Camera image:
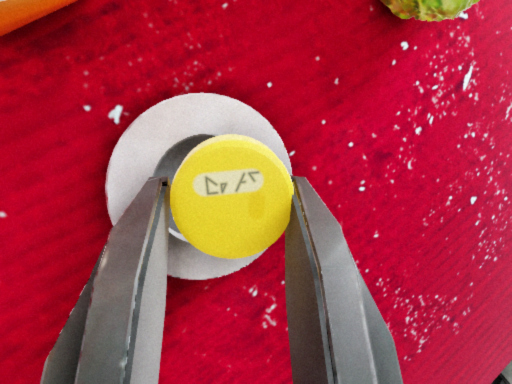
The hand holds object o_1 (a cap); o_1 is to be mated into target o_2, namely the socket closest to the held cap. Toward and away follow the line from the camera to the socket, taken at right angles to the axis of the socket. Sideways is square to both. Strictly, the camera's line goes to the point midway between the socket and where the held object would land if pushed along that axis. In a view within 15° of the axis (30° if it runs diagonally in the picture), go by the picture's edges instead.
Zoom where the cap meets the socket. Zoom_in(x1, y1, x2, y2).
zoom_in(70, 70, 330, 330)
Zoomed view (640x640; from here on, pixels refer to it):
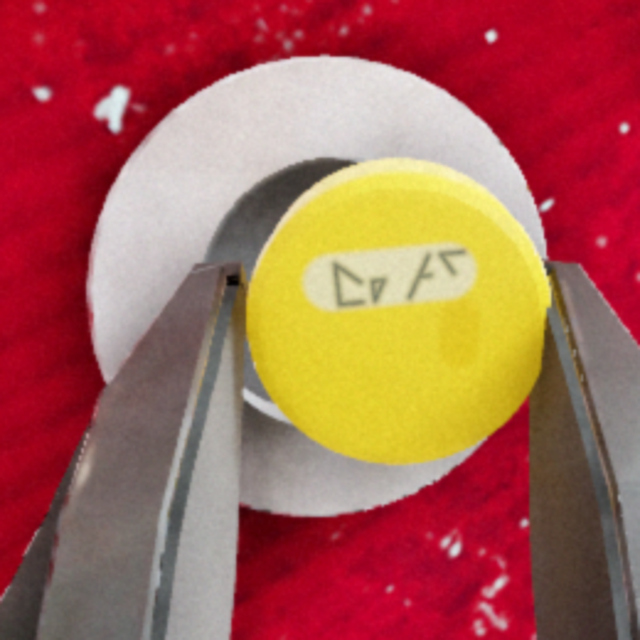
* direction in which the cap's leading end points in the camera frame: [-0.10, -0.26, 0.96]
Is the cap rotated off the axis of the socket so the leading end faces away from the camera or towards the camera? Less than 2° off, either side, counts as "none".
away
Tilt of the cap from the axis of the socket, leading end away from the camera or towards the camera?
away
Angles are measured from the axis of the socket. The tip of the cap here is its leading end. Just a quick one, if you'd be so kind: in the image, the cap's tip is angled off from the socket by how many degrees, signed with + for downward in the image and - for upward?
-13.1°
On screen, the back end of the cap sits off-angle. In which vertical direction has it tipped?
Down
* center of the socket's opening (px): (343, 296)
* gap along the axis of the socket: 4.7 mm
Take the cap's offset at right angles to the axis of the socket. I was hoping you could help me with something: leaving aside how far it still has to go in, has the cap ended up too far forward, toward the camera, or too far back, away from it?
back
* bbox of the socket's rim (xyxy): [198, 156, 471, 430]
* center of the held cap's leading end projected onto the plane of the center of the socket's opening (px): (388, 292)
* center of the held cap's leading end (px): (399, 297)
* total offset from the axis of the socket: 5.4 mm
